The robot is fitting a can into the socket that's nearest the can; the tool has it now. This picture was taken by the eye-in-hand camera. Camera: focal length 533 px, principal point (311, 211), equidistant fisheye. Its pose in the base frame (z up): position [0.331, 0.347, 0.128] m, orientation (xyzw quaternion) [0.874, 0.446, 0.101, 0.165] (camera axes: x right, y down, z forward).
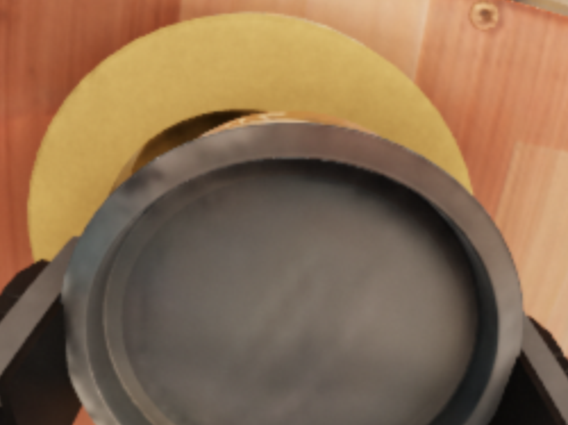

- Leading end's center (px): (290, 272)
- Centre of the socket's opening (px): (244, 258)
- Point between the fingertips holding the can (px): (287, 304)
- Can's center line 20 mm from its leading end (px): (290, 327)
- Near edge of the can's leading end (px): (310, 111)
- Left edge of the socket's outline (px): (101, 241)
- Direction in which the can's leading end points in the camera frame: [-0.04, -0.32, 0.95]
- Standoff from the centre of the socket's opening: 14.8 mm
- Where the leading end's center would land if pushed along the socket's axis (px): (290, 238)
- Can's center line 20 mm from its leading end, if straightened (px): (289, 333)
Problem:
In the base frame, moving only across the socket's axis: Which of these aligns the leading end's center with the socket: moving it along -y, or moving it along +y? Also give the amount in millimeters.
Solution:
11.0 mm -y
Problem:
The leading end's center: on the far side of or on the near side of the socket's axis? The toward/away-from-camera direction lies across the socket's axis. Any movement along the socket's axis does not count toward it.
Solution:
Near side
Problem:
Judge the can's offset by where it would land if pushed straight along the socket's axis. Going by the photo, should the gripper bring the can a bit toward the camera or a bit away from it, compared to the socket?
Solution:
A bit away from the camera, 5.9 mm.
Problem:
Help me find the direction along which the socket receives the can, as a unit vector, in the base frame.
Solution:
[0.00, 0.00, -1.00]
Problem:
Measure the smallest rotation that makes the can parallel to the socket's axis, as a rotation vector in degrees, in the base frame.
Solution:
[2, 2, 0]
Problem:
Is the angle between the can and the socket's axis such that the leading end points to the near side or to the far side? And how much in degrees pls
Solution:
3° to the far side
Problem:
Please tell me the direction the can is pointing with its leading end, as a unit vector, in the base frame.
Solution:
[0.04, -0.04, -1.00]
